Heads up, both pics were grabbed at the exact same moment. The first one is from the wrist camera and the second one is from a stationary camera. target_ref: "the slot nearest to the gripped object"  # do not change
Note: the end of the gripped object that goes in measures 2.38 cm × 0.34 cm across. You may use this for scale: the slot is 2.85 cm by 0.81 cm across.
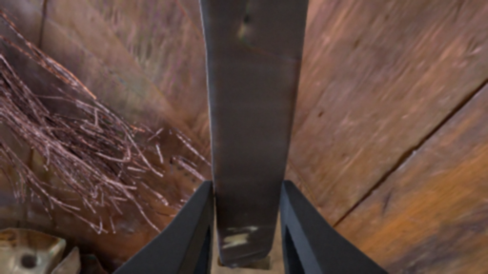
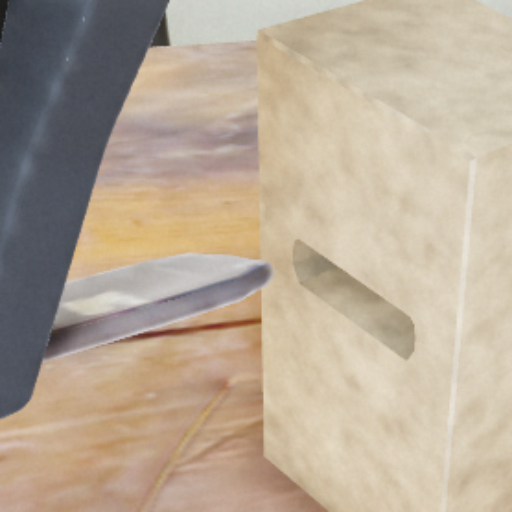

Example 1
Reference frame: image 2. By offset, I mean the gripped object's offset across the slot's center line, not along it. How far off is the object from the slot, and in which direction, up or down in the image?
10.0 mm up
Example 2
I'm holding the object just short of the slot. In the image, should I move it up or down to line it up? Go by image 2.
down
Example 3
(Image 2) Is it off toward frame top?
Yes
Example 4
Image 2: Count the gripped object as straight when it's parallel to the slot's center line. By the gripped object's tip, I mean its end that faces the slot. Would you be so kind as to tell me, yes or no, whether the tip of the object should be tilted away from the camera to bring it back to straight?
No
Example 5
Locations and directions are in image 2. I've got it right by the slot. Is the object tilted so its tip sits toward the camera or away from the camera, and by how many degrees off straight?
Tip away from the camera, 4°
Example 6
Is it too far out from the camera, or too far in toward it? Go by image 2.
Too far in toward the camera, 8.1 mm.
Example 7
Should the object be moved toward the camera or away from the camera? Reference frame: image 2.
away from the camera
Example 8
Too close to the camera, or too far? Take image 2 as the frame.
Too close.
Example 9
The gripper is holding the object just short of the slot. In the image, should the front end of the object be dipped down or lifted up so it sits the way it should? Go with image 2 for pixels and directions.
up
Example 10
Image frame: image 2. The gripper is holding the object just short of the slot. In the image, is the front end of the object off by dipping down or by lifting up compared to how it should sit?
down
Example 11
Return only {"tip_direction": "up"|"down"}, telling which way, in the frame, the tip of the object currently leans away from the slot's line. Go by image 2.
{"tip_direction": "down"}
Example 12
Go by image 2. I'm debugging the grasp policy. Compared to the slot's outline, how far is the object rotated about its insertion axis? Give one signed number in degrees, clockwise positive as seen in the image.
-21°
